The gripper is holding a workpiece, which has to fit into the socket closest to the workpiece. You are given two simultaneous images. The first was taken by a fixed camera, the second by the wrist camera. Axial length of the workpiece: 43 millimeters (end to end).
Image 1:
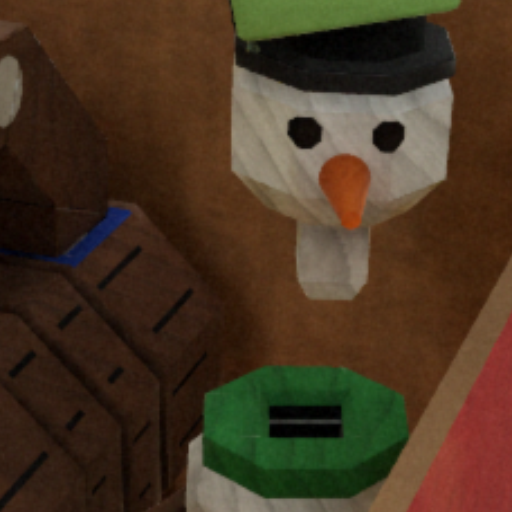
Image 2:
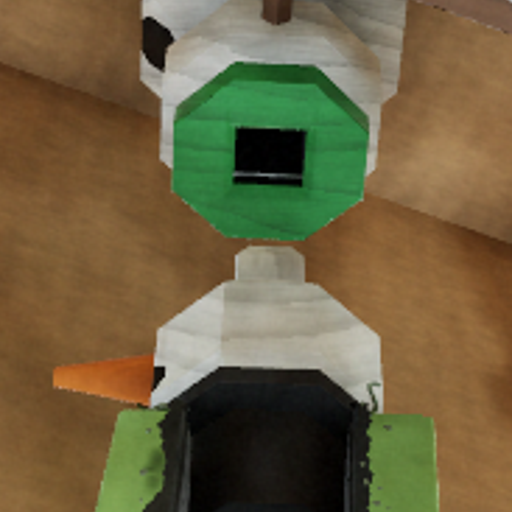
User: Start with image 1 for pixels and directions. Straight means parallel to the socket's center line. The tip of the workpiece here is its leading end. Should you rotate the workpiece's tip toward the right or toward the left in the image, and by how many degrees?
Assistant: Toward the right, 2°

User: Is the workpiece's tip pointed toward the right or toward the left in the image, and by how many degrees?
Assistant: Toward the left, 2°

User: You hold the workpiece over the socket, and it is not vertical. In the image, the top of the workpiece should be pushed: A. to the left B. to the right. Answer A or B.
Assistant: A

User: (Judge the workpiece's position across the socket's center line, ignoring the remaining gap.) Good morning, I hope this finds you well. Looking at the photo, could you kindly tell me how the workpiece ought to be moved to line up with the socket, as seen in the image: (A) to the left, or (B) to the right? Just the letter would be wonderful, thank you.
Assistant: A

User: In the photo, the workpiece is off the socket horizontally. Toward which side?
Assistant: The right side

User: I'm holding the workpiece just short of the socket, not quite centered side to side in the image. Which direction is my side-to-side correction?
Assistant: Leftward.
